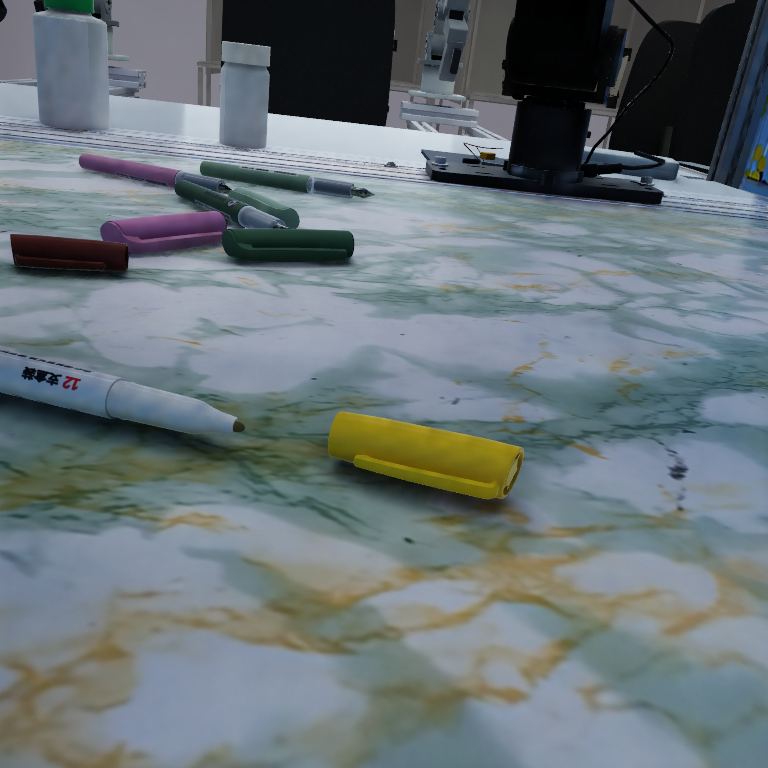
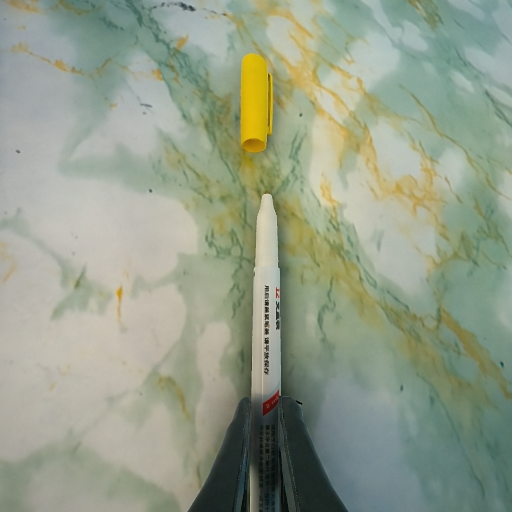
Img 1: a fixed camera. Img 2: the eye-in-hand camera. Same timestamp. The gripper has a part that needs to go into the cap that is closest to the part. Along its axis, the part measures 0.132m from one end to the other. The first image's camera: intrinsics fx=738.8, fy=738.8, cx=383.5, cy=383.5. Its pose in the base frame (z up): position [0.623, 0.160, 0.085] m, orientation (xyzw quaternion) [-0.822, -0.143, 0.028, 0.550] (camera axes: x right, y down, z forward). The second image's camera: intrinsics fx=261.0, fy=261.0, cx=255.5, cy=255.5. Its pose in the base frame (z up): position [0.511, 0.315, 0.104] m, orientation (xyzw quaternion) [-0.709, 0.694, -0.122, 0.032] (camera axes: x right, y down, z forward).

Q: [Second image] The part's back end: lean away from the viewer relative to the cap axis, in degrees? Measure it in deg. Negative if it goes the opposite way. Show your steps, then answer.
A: If it were straight, the part would be seen about 64° from end-on
It's seen about 64° from end-on
Its back end leans 64 - 64 = 0°
=> 0
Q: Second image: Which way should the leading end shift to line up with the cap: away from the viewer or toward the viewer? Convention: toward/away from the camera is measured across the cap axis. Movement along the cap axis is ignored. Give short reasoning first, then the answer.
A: The second image: leading end at [267, 190], cap at [253, 145]
The first image: leading end at [244, 428], cap at [335, 433]
Let g be the gap along the axis, d the offset away from the second image's camera, and s the offset to the right in the second image
s ≈ 5.7 mm
In the second image it looks 16.9 mm out along the axis: 0.82 g + 0.57 d - 0.02 s = 16.9
In the first image it looks 3.3 mm across the axis (down is positive): 0.94 d + 0.35 s = 3.3
Solving: g = 19.8 mm, d = 1.4 mm
=> Toward
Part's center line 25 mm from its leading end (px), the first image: [146, 405]
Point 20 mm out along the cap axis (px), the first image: [254, 415]
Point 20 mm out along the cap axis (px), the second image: [253, 189]
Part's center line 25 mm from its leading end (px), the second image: [266, 249]
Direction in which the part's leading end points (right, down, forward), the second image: [0.01, -0.98, 0.21]
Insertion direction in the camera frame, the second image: [0.01, -0.98, 0.21]
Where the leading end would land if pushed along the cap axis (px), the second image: [267, 148]
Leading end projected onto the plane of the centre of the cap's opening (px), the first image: [326, 447]
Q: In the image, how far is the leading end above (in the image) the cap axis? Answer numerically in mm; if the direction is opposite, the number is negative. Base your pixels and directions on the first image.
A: -3.4
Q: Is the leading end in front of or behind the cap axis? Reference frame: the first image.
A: In front
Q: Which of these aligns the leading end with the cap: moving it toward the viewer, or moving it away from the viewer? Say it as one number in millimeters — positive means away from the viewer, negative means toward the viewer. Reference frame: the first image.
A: 4.8
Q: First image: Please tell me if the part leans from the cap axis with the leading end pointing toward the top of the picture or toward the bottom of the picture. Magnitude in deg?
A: 0°
